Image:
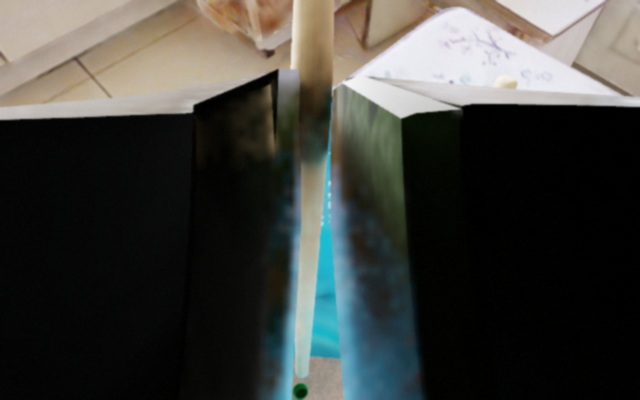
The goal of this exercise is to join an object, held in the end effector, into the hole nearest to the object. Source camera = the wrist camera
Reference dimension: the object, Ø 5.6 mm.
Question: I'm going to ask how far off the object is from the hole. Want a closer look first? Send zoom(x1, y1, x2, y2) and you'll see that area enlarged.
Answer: zoom(250, 300, 350, 400)
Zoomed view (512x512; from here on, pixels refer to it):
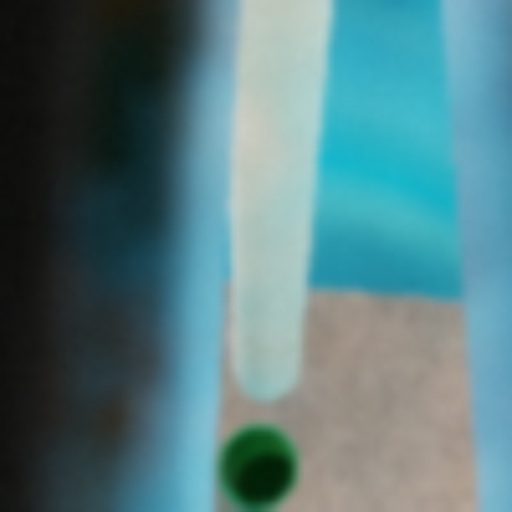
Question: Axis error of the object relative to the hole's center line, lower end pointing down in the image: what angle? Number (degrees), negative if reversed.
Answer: 1
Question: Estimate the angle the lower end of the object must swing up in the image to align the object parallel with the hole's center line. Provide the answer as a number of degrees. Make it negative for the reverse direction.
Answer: 1
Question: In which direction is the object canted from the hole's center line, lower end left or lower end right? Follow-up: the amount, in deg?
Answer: 4° left
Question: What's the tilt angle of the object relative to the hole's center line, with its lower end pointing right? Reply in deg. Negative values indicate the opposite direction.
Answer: -4
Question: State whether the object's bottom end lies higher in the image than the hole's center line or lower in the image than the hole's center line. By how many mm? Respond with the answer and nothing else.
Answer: 4 mm higher
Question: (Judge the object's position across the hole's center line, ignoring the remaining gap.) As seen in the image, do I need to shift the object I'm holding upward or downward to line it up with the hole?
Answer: downward
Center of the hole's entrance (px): [258, 466]
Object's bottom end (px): [266, 369]
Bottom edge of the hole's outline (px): [257, 505]
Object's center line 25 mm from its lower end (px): [268, 302]
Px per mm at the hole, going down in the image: 11.1
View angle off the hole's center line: 9°
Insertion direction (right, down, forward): [0.03, 0.51, 0.86]
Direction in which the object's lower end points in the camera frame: [-0.04, 0.52, 0.85]
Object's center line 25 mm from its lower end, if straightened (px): [244, 308]
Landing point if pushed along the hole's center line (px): [286, 425]
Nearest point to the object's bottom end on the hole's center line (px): [234, 415]
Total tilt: 4°
